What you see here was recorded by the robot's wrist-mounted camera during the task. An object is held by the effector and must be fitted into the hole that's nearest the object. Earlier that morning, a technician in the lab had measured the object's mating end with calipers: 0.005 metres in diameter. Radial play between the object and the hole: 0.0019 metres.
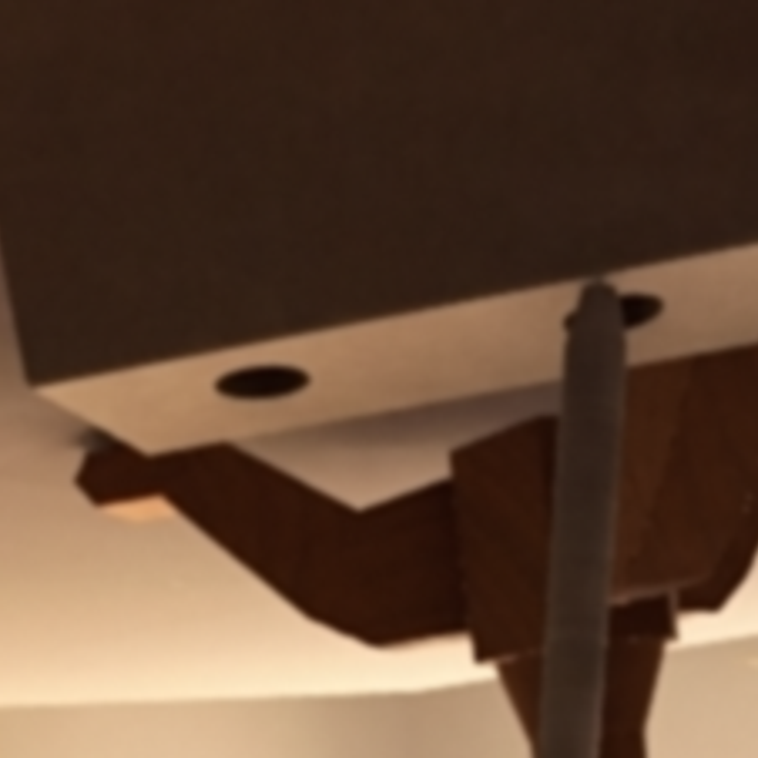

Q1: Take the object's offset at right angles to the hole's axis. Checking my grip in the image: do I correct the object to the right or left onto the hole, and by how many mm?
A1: Right, 0.9 mm
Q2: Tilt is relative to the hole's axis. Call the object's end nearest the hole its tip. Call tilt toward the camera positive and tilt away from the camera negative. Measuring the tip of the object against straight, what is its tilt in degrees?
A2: -3°
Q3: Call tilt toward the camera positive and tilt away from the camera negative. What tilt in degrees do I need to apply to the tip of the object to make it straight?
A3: +3°
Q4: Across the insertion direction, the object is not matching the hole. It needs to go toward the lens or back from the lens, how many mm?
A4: Back from the lens, 9.3 mm.
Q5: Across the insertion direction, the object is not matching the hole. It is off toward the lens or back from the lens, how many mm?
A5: Toward the lens, 9.3 mm.
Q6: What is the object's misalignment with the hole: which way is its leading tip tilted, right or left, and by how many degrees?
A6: Right, 10 degrees
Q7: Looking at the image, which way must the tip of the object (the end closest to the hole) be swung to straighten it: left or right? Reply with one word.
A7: left
